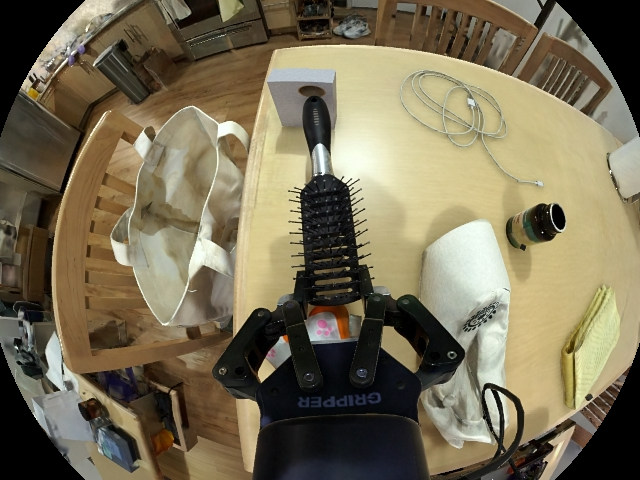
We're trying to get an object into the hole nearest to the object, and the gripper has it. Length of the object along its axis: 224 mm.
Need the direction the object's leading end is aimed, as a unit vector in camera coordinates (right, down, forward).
[-0.11, -0.98, 0.19]
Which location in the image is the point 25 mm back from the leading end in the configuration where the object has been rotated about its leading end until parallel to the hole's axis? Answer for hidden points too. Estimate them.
(309, 111)
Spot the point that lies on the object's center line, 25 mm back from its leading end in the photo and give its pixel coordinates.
(315, 111)
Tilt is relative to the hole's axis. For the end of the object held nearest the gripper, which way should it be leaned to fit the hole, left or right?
left
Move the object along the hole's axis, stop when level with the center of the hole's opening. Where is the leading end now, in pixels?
(314, 94)
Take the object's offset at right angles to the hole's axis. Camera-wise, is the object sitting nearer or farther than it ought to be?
farther
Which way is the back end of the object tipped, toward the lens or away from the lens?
Toward the lens
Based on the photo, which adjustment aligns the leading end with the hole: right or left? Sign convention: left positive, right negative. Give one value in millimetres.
+3.7
